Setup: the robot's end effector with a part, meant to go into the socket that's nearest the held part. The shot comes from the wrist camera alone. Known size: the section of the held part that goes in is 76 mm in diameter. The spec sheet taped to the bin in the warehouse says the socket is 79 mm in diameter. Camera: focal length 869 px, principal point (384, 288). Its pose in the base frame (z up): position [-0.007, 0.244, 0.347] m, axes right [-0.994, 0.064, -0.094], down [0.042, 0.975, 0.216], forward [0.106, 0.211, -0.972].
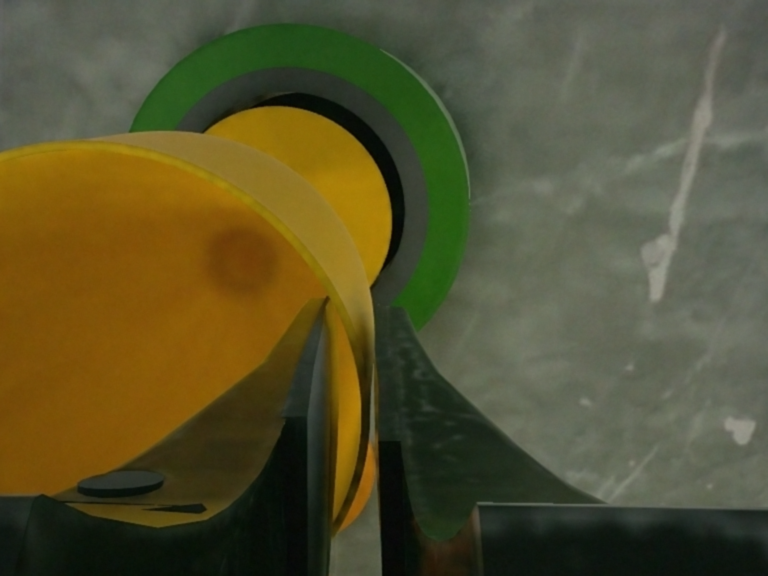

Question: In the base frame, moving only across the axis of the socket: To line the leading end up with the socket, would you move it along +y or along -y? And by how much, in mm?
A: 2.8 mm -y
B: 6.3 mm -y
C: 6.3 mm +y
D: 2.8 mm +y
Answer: A
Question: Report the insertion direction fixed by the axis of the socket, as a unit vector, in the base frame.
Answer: [0.00, 0.00, -1.00]
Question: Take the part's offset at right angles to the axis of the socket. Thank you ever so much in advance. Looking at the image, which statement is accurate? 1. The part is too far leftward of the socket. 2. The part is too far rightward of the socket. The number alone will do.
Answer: 1
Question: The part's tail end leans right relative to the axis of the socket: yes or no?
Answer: Yes
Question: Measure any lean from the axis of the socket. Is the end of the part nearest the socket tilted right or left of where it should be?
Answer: left
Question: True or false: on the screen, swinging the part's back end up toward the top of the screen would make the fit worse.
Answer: False
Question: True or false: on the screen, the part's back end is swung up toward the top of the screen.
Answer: False
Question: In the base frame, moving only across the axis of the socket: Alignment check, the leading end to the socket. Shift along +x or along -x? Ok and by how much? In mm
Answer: -x, 2.8 mm
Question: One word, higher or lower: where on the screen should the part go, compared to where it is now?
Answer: higher
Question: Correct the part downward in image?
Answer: No
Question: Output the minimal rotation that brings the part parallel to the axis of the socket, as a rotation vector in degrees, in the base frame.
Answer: [2, 2, 0]
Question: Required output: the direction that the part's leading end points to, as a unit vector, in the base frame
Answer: [0.04, -0.04, -1.00]
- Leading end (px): (280, 220)
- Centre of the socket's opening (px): (289, 210)
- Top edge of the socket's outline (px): (287, 92)
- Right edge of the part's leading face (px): (392, 220)
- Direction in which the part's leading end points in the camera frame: [0.05, -0.25, 0.97]
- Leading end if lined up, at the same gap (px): (287, 211)
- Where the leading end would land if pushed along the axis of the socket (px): (282, 218)
